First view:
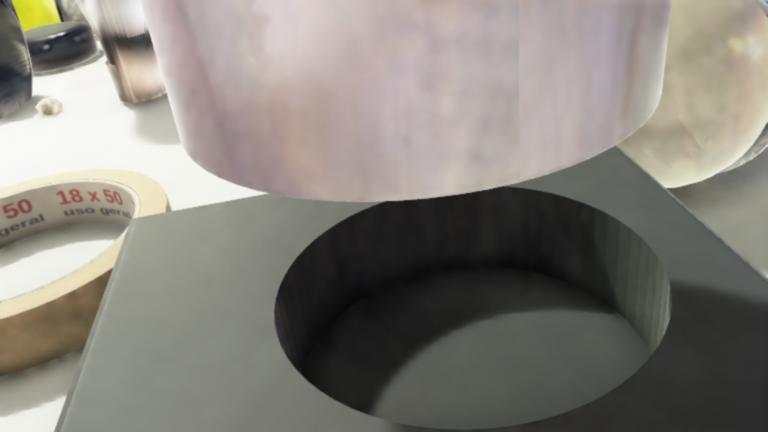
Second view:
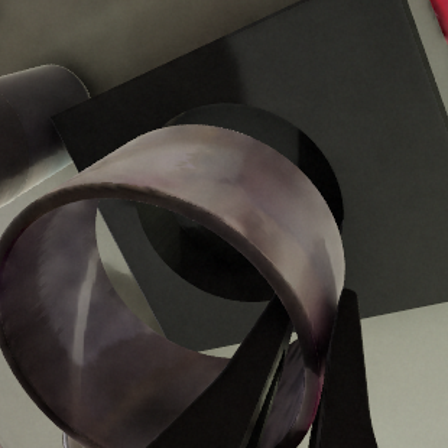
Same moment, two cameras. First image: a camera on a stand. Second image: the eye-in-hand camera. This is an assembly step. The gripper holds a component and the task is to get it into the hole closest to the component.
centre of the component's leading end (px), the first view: x=413, y=89
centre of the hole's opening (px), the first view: x=464, y=278
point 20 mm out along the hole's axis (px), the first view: x=457, y=196
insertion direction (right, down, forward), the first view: [0.13, 0.85, 0.51]
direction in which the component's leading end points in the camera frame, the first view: [0.11, 0.86, 0.50]
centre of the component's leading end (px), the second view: x=206, y=254
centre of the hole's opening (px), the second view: x=233, y=208
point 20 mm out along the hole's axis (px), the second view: x=217, y=232
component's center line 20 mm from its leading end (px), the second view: x=181, y=292
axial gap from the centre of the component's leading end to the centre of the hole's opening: 44.5 mm
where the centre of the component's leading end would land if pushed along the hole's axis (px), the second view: x=245, y=196
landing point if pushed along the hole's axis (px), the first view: x=436, y=293

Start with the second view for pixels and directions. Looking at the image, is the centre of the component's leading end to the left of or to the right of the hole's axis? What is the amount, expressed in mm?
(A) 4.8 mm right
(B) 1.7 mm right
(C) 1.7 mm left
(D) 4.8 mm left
A

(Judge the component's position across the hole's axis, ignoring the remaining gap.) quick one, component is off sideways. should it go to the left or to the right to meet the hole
to the left

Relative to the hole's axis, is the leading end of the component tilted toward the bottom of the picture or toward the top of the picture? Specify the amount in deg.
1° up

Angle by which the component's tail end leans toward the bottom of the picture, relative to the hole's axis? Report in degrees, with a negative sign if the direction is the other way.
1

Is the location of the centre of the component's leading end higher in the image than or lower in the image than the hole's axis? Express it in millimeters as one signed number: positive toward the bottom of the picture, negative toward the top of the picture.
-5.8

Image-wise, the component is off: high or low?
High

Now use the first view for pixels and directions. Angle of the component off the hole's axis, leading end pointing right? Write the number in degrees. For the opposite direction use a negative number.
-1

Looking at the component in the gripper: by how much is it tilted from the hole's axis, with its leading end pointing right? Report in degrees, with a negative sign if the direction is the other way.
-1
